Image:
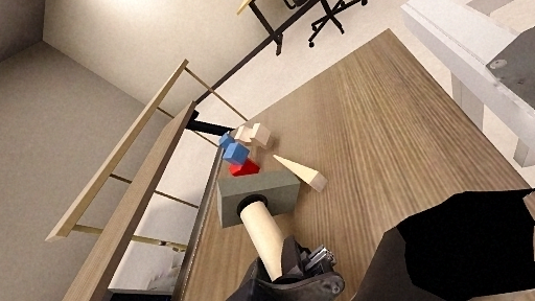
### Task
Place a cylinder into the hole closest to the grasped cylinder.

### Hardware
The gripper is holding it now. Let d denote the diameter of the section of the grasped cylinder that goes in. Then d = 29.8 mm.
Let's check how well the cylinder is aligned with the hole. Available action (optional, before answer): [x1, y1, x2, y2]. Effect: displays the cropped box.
[190, 170, 310, 290]
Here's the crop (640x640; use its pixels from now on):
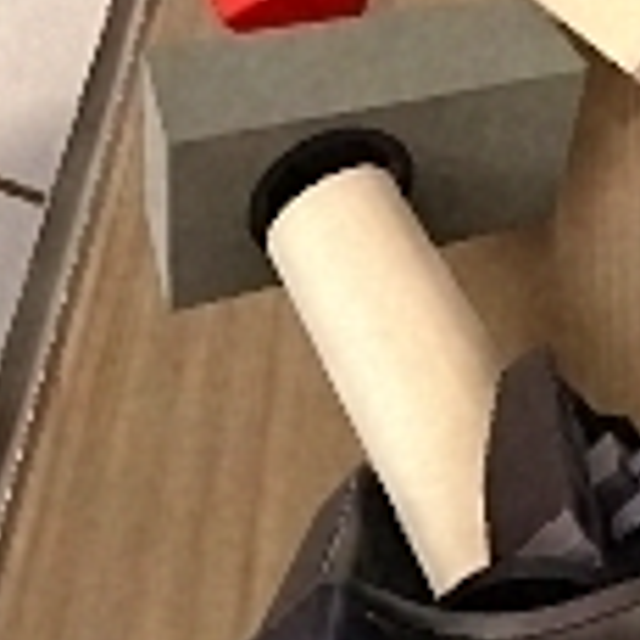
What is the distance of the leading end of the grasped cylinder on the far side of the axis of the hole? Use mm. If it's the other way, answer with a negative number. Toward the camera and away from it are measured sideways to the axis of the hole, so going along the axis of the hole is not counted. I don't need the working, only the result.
-1.7
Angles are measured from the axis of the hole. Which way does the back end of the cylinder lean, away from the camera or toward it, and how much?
Away from the camera, 15 degrees.
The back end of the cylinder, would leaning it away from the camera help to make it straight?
No
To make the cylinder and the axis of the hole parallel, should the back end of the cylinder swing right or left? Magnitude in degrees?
left, 5°
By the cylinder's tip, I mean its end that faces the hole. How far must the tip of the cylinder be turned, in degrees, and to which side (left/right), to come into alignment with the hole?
5 degrees, right
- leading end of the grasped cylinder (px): (330, 211)
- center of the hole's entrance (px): (334, 197)
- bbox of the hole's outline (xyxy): [265, 140, 398, 250]
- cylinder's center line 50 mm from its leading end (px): (453, 438)
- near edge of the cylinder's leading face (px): (317, 179)
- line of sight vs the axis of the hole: 48°
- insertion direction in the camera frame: [-0.37, -0.45, 0.81]
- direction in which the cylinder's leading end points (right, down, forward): [-0.50, -0.60, 0.62]
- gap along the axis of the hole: 4.6 mm
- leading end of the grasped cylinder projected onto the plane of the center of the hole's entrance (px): (323, 196)
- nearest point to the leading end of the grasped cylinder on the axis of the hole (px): (340, 212)
